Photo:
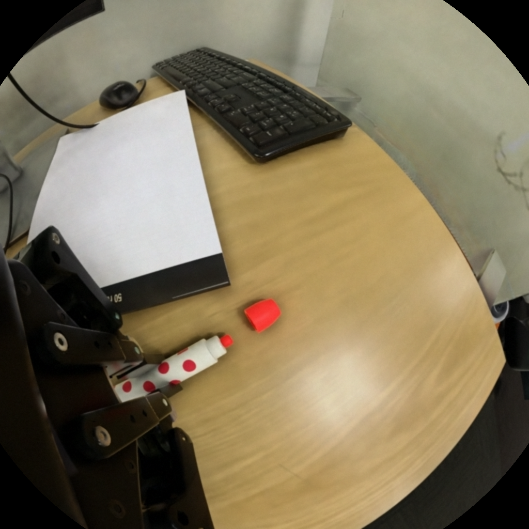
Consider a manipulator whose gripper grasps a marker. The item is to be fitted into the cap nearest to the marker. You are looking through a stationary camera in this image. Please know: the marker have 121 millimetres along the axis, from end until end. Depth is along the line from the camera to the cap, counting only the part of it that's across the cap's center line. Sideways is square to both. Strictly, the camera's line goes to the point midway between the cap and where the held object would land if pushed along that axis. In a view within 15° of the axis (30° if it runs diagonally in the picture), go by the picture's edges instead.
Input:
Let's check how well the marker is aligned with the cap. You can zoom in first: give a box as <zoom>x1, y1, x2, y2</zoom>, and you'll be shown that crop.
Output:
<zoom>140, 260, 280, 400</zoom>
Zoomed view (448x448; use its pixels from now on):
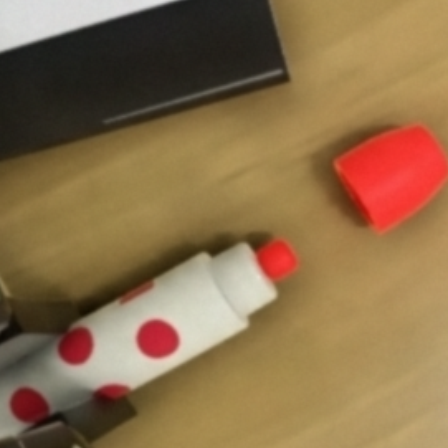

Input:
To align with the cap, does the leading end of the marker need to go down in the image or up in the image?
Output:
up

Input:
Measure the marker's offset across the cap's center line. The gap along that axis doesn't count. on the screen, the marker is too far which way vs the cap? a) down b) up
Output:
a

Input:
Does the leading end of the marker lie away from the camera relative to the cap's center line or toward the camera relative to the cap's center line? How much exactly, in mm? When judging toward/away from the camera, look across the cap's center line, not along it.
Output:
Hard to tell from this view: probably between 8.0 mm toward and 8.0 mm away. I'd look again from closer, or from another side.

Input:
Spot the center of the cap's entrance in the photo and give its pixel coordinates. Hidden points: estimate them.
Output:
[356, 197]

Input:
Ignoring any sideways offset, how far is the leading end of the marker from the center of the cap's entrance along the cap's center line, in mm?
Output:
16.5 mm

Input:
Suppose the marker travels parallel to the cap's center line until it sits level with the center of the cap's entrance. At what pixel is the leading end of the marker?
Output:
[363, 207]
